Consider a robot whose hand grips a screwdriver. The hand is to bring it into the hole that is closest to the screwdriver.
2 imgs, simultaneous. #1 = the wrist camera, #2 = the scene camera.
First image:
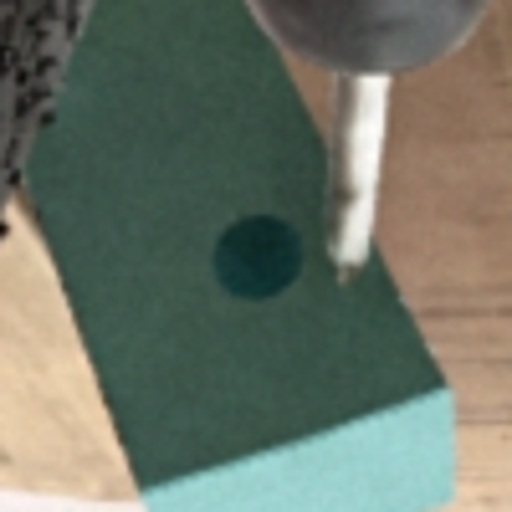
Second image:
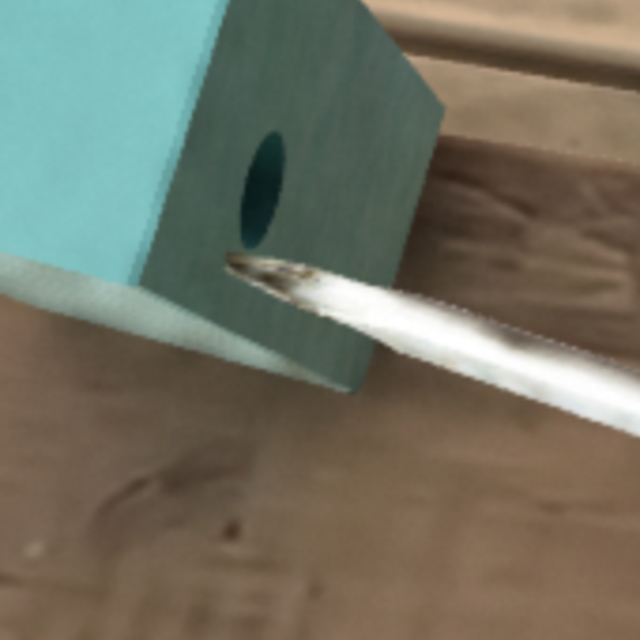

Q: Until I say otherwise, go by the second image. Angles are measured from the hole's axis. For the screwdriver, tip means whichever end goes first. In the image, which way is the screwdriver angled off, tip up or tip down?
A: Tip up

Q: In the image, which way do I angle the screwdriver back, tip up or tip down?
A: Tip down

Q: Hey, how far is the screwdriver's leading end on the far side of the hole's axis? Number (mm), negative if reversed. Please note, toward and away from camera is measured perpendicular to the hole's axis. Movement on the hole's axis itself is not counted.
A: -6.9

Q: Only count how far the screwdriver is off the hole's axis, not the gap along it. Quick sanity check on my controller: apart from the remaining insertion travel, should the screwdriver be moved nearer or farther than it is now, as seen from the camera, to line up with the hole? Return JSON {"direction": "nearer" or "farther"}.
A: {"direction": "farther"}

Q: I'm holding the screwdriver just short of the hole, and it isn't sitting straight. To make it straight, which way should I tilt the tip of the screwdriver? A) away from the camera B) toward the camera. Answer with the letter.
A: B

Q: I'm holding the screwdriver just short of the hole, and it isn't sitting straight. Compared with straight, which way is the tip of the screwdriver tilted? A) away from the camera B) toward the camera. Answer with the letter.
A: A

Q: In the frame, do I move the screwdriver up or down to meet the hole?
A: up

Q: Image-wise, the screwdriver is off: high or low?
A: Low
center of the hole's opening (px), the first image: [258, 256]
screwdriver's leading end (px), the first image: [344, 281]
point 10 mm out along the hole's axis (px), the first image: [249, 210]
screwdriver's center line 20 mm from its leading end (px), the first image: [353, 190]
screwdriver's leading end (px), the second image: [225, 260]
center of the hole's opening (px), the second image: [262, 190]
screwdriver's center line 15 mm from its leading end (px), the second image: [410, 325]
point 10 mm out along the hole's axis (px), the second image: [385, 223]
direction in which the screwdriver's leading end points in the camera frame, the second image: [-0.93, -0.31, 0.18]
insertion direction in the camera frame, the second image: [-0.96, -0.25, 0.11]
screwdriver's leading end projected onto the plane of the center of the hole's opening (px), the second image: [215, 258]
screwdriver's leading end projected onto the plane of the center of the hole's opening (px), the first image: [344, 284]
